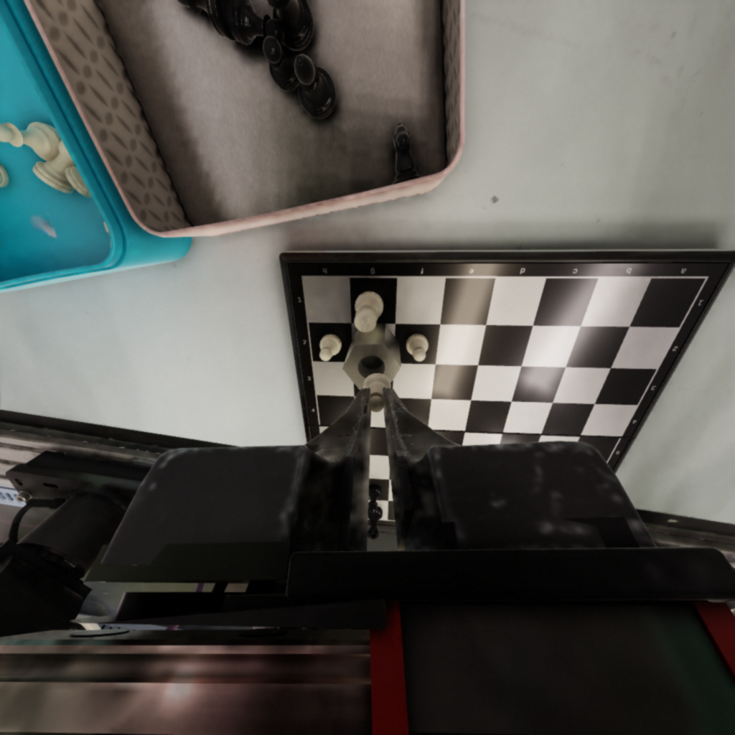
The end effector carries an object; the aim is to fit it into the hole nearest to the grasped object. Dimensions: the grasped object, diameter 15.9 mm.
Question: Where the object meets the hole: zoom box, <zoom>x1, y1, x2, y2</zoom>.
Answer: <zoom>320, 330, 420, 430</zoom>
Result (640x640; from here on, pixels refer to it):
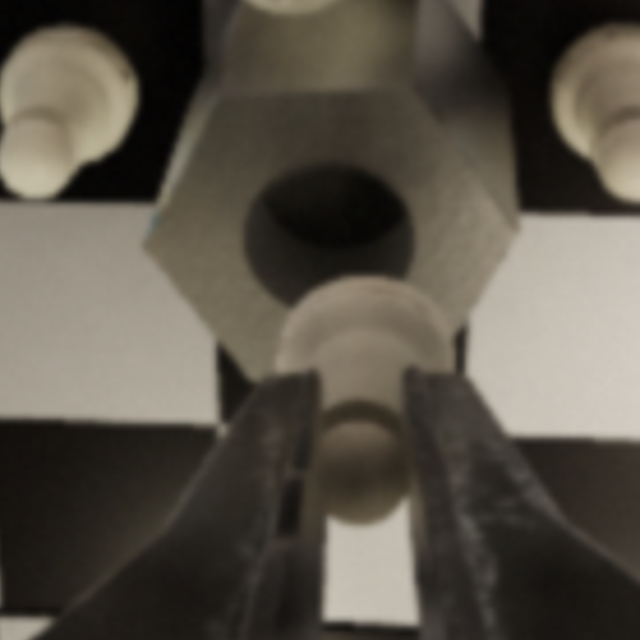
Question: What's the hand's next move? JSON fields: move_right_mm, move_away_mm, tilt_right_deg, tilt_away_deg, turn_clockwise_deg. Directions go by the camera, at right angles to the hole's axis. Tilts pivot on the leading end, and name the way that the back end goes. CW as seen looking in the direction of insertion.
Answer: {"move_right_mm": -4.6, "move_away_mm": -3.8, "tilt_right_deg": 0, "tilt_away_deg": 1, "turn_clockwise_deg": 0}
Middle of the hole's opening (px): (328, 241)
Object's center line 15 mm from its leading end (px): (361, 438)
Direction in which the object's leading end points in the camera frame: [0.07, -0.44, 0.90]
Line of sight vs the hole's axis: 27°
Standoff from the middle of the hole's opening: 13.4 mm
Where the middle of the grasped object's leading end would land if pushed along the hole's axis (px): (372, 280)
